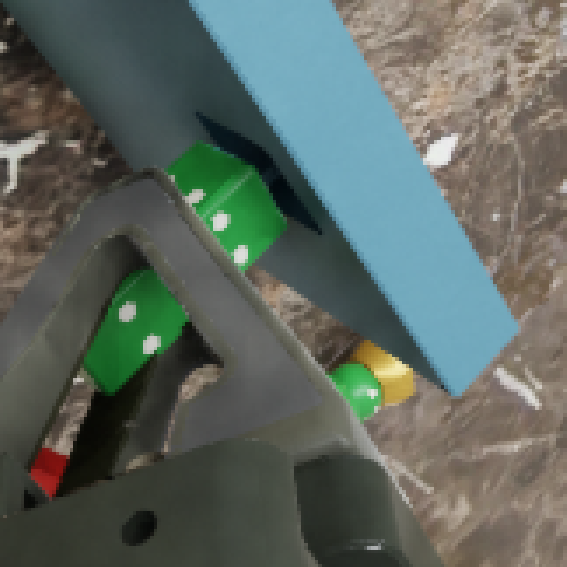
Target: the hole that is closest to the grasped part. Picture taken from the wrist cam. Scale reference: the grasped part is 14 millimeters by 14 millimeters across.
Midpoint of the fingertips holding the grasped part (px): (155, 240)
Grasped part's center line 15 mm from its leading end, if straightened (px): (172, 253)
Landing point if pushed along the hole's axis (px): (252, 173)
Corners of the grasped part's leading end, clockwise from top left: (196, 135), (254, 161), (293, 228), (236, 200)
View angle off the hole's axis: 77°
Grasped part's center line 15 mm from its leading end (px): (172, 251)
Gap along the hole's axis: 1.6 mm
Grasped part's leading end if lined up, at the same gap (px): (250, 180)

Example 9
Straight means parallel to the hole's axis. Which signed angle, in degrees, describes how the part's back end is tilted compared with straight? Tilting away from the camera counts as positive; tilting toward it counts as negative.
-6°

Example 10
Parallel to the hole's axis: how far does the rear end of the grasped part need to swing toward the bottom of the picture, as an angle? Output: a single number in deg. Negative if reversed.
1

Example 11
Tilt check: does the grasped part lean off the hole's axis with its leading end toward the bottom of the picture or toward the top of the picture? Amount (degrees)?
1° down
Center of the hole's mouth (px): (258, 172)

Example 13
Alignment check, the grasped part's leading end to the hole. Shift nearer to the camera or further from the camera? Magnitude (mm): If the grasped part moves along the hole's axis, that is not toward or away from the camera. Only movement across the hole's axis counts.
Can't tell exactly from this view: probably between 8.0 mm nearer and 2.0 mm further. A closer look or another angle would help.
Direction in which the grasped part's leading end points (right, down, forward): [0.67, -0.66, 0.34]

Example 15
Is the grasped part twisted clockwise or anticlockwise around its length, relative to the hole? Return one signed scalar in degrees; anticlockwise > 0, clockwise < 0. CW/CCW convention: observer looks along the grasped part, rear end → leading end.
-1
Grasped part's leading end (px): (245, 181)
